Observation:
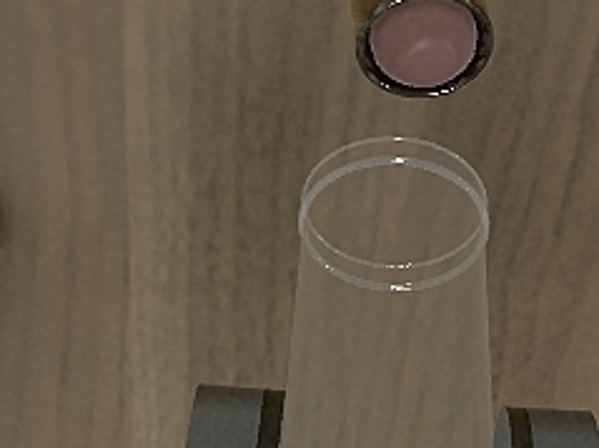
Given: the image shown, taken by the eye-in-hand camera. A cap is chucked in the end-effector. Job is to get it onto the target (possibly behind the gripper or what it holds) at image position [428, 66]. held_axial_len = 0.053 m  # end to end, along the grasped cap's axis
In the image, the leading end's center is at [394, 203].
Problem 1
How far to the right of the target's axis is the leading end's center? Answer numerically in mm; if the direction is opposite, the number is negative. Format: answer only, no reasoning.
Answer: -5.4

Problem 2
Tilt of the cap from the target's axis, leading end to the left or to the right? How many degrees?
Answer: Right, 6.3°

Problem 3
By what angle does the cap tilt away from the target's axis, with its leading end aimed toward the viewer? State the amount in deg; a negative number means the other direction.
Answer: -1.4

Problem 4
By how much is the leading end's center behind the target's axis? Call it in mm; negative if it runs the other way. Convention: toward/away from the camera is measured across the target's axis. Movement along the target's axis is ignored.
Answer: 3.5

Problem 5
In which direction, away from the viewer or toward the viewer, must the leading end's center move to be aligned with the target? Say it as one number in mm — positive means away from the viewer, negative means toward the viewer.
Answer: -3.5

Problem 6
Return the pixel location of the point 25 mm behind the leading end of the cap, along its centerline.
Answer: [388, 425]

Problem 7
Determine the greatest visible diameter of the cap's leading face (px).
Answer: 186 px

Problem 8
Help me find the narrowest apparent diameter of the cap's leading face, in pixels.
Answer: 130 px

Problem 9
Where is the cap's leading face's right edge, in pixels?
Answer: [487, 197]

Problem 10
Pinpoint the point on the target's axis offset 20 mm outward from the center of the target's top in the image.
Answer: [452, 206]

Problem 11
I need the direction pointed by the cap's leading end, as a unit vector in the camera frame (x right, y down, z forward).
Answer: [0.03, -0.59, 0.80]

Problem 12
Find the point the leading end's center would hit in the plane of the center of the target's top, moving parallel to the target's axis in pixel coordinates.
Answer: [381, 97]

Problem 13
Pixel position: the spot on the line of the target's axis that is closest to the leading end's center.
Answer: [446, 170]
